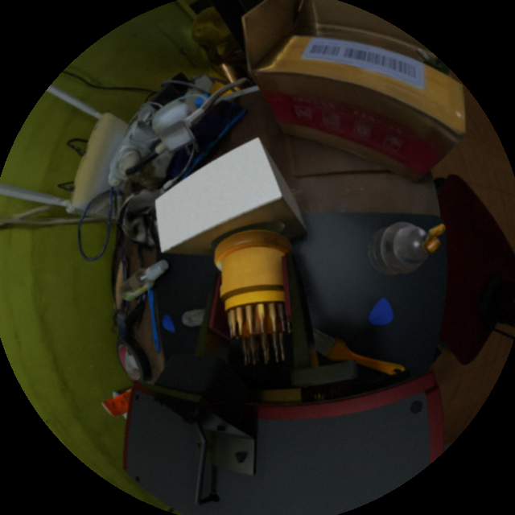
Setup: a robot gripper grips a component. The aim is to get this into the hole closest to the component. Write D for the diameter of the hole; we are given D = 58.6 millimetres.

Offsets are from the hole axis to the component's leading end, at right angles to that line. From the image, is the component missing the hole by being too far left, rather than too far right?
No
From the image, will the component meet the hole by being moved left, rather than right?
Yes
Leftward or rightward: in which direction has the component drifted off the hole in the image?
Rightward
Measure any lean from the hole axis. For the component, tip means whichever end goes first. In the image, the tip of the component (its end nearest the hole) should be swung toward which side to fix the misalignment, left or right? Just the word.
left
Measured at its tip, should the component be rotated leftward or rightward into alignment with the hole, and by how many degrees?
Leftward, 9°
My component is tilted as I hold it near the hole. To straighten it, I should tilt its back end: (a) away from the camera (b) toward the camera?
a
